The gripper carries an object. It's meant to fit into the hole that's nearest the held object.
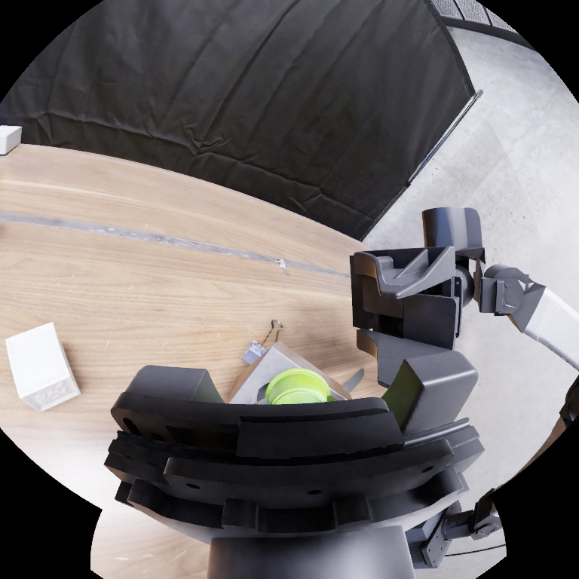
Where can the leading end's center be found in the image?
(297,399)
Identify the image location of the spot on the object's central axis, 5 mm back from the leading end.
(298,401)
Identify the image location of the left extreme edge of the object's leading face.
(265,392)
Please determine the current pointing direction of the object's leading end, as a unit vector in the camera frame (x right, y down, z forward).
[0.00, 0.10, 1.00]
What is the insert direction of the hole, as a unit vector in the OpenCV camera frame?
[0.09, 0.11, 0.99]
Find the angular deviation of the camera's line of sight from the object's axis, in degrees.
21
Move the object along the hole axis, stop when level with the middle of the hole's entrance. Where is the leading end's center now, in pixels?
(298,397)
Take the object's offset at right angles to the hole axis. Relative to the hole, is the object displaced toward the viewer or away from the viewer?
Toward the viewer
